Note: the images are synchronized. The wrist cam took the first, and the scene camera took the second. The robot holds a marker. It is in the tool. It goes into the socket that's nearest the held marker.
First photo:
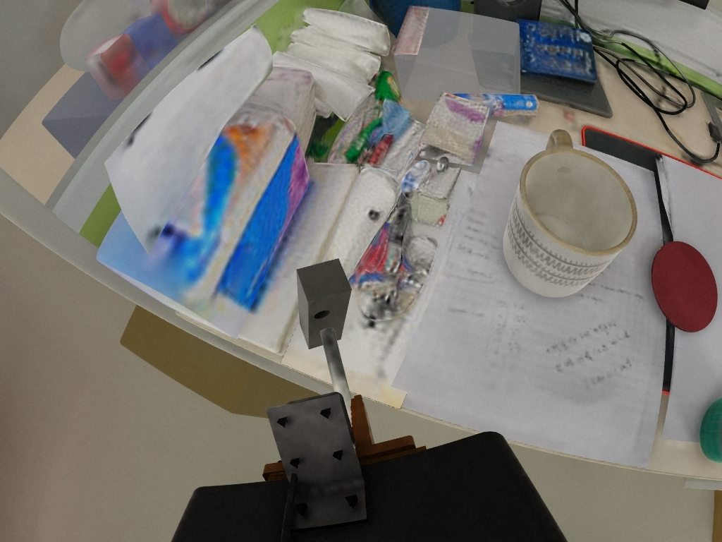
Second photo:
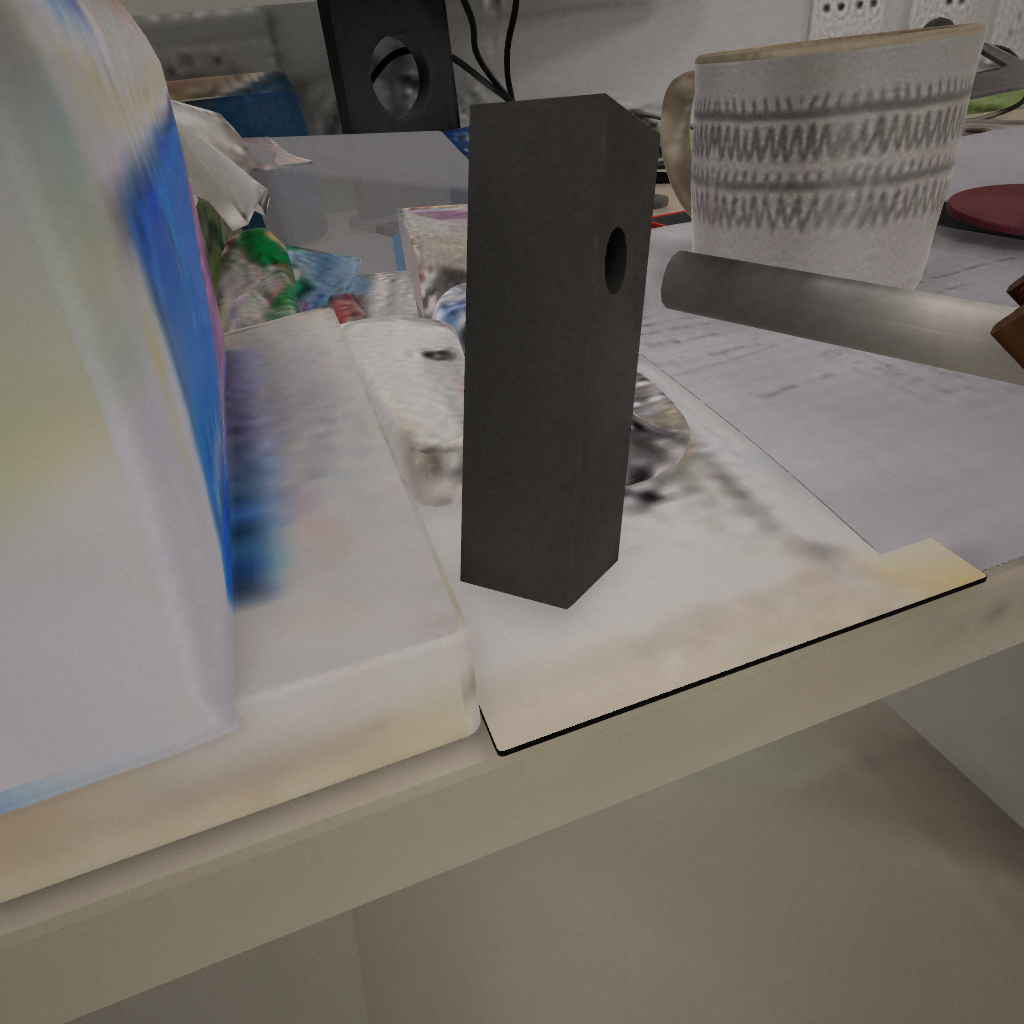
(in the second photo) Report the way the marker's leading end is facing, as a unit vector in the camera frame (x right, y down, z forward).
[-0.82, -0.34, 0.46]
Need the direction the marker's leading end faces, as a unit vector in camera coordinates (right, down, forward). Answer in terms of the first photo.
[-0.25, -0.90, 0.35]
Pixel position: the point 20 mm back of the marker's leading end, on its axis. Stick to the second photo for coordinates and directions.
x=797, y=303
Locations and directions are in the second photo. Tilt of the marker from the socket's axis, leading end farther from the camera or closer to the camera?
farther
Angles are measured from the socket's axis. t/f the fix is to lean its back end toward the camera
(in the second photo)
false
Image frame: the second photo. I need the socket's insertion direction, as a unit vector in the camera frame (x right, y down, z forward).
[-0.88, -0.18, 0.43]
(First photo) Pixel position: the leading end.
x=326, y=329
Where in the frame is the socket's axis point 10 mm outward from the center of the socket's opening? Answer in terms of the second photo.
x=676, y=262
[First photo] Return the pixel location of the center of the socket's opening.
x=321, y=314
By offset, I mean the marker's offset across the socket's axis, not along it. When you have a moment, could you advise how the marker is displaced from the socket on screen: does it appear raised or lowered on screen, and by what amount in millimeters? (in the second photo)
Lowered, 2 mm
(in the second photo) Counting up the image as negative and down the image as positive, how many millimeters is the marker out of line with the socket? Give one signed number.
+2 mm
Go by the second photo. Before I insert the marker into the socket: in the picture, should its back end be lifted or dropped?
Lifted
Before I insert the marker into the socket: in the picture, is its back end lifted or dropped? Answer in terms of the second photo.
Dropped
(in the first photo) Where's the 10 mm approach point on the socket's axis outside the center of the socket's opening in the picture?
x=327, y=328
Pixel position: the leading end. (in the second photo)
x=671, y=279
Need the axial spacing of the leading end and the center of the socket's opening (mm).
10
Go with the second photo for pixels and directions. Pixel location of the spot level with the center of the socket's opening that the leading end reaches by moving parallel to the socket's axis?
x=614, y=277
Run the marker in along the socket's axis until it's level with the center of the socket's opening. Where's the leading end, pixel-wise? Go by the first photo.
x=321, y=316
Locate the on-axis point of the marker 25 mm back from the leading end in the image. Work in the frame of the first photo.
x=336, y=368
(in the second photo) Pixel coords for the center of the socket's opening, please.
x=616, y=261
